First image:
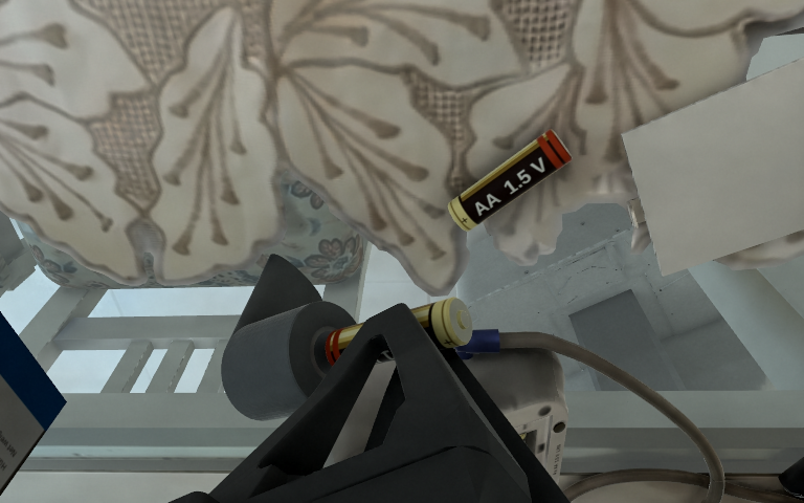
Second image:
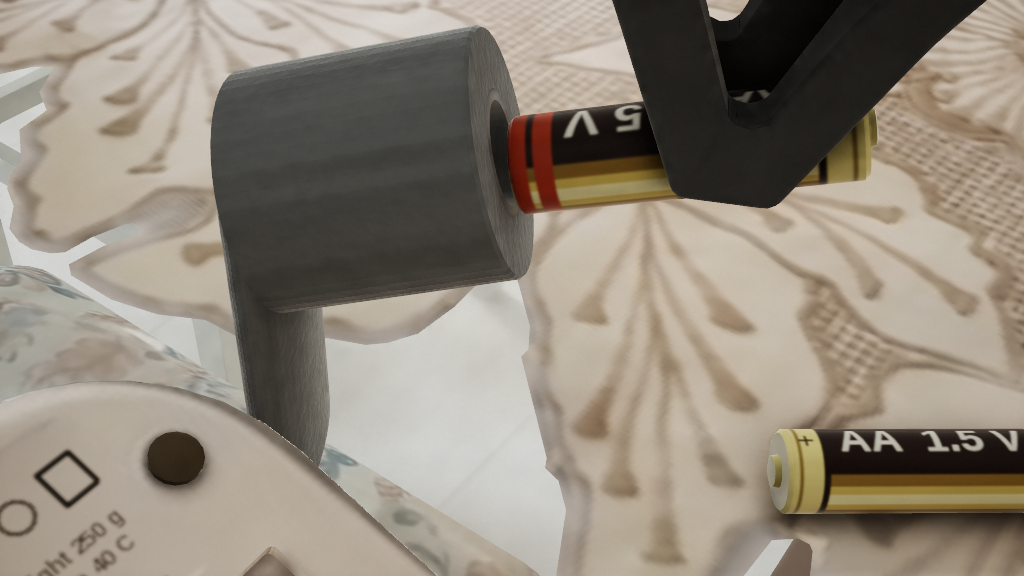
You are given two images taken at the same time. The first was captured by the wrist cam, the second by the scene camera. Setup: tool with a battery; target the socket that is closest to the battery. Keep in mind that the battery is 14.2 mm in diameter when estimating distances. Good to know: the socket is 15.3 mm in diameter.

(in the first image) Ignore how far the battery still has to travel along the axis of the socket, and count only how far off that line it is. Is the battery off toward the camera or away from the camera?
away from the camera

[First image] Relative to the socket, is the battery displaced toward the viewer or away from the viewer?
Away from the viewer

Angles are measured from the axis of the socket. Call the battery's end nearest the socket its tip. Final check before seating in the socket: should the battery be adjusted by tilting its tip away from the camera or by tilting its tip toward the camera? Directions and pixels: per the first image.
It should be adjusted by tilting its tip 3° away from the camera.
